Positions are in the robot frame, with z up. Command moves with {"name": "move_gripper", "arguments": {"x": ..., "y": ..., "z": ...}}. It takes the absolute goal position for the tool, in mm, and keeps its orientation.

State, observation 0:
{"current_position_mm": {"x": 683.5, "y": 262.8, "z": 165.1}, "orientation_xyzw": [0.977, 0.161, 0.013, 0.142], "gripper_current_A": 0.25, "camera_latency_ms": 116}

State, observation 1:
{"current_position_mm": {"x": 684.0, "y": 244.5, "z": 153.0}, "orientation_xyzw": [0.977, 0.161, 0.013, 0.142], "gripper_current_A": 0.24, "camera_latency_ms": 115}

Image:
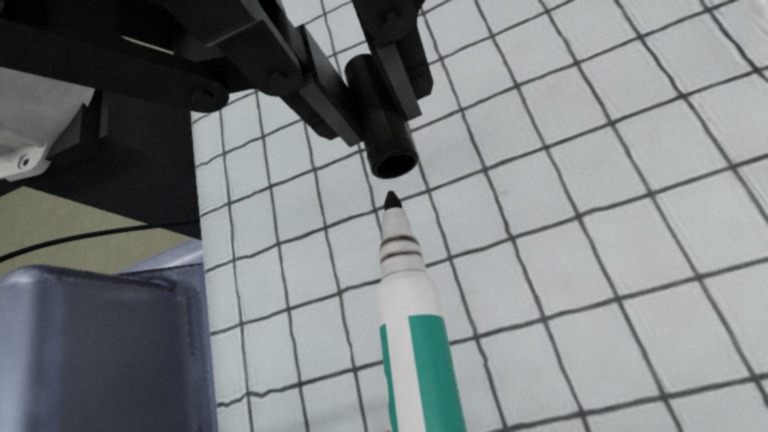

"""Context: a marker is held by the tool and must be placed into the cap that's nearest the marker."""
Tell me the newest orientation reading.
[0.977, 0.161, 0.013, 0.142]
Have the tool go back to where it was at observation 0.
{"name": "move_gripper", "arguments": {"x": 683.5, "y": 262.8, "z": 165.1}}
